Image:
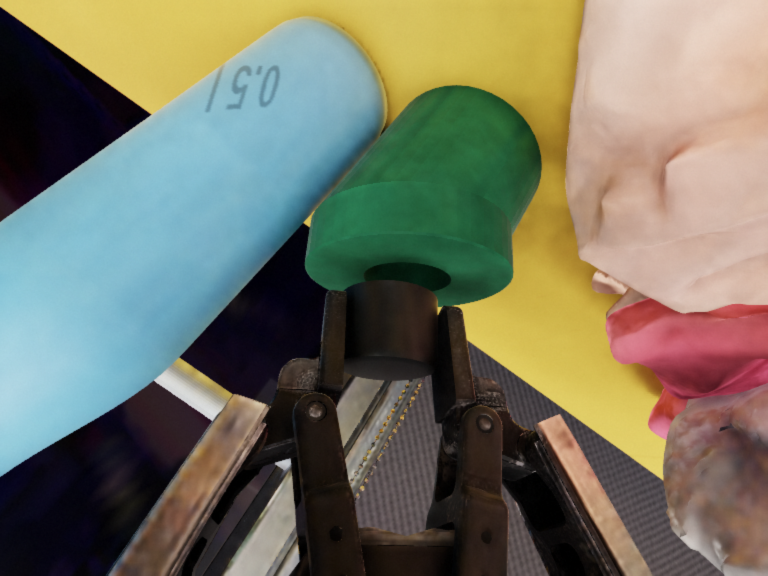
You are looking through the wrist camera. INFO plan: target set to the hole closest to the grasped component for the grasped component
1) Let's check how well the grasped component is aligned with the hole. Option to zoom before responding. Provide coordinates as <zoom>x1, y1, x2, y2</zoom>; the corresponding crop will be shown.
<zoom>230, 190, 480, 440</zoom>
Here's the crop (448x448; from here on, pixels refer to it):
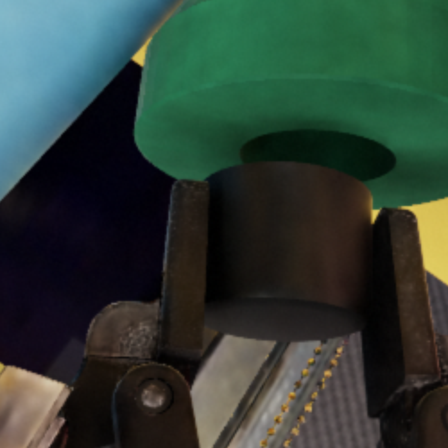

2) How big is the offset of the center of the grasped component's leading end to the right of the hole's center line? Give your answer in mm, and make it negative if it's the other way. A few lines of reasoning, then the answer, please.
Leading end at [284, 198], hole at [317, 159]
Gap along the axis ≈ 15.6 mm
Pushed straight in, it lands at [289, 131]
Its miss has a component of 29.4 px to the left
Scale that way ≈ 4.26 px/mm
Offset = 29.4 / 4.26 = 6.9 mm
Final answer: -6.9

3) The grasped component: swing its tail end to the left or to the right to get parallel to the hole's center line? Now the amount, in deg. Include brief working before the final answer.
Leading end at [284, 198]
20 mm back along its center line: [280, 288]
If it were straight, that would be at [278, 290]
The difference has a component of 2.2 px to the right
At about 4.84 px/mm, that's 2.2 / 4.84 = 0.5 mm
Its tail end leans asin(0.5 / 20) = 1° that way, so its leading end points to the left
Final answer: left, 1 degree

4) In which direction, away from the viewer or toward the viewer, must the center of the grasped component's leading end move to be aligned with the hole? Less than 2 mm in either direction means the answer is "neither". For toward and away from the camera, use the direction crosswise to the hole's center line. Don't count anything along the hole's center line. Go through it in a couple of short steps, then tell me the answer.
Leading end at [284, 198], hole at [317, 159]
Gap along the axis ≈ 15.6 mm
Pushed straight in, it lands at [289, 131]
Its miss has a component of 26.3 px toward the viewer
Scale that way ≈ 1.56 px/mm
Offset = 26.3 / 1.56 = 16.9 mm
Final answer: away

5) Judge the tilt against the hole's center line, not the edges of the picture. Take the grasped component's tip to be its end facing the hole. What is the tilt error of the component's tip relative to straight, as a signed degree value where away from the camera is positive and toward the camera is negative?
+5°

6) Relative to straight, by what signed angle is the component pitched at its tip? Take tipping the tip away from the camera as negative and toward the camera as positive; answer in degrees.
-5°

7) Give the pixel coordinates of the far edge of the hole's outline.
[314, 184]

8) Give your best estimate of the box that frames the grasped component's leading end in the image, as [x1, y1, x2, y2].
[198, 161, 371, 228]

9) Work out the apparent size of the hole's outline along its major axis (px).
157 px

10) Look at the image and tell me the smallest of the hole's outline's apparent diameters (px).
54 px

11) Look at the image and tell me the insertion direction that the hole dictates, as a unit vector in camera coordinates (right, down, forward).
[0.07, -0.94, 0.32]

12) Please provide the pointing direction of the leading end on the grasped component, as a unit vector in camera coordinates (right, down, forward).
[0.05, -0.91, 0.41]

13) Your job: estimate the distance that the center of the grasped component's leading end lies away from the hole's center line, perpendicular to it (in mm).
18.3 mm
